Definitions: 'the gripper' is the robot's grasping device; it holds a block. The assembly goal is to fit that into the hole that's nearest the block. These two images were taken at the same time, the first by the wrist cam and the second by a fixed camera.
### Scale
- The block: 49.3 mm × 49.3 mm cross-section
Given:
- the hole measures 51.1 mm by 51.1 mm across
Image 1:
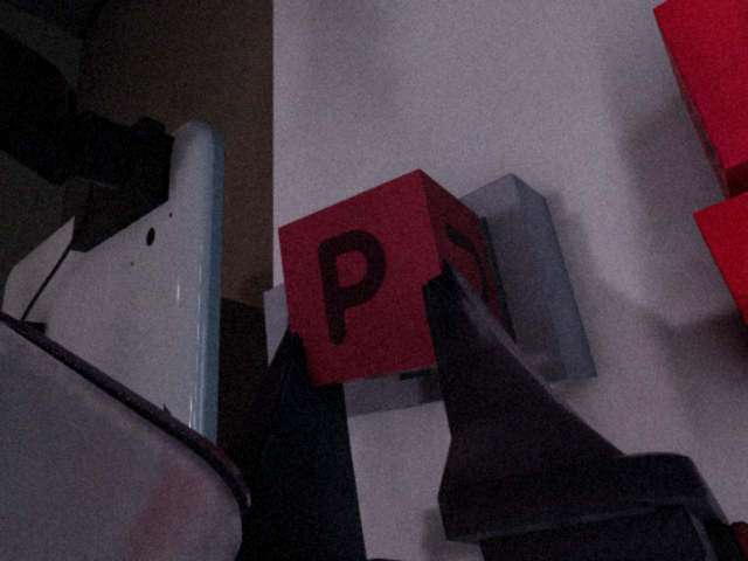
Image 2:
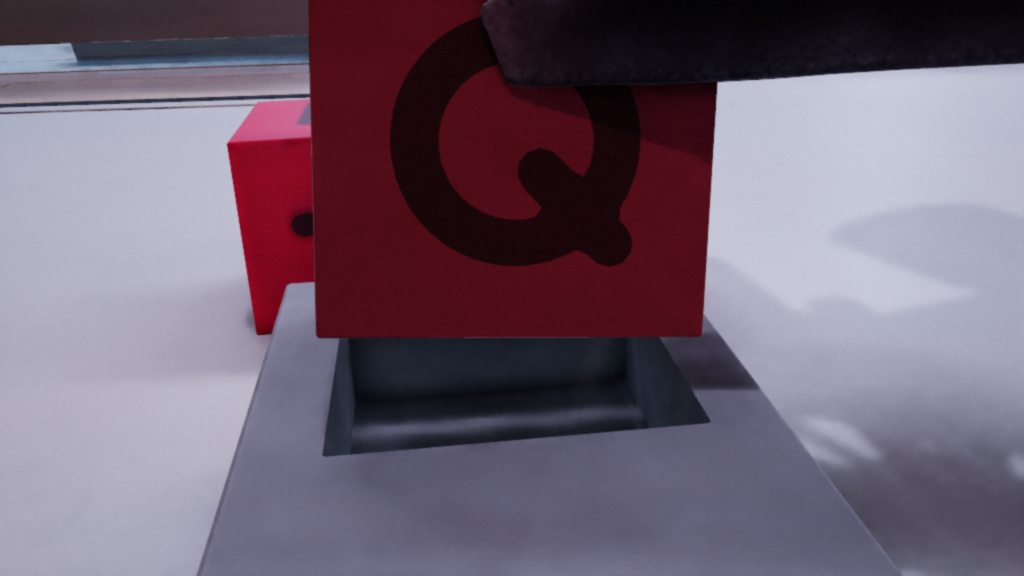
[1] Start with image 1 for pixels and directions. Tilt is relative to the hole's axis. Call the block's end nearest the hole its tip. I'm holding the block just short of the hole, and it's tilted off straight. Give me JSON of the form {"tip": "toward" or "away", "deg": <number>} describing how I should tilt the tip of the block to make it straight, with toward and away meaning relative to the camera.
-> {"tip": "toward", "deg": 11}
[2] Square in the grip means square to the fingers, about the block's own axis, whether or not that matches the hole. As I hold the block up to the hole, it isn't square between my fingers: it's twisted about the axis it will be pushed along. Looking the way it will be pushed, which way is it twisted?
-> Clockwise
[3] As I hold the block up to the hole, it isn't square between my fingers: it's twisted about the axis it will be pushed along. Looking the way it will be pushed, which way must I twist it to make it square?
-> Counterclockwise
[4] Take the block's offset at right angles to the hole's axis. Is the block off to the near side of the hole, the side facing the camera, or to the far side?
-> near
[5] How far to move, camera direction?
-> 0.7 mm away from the camera.
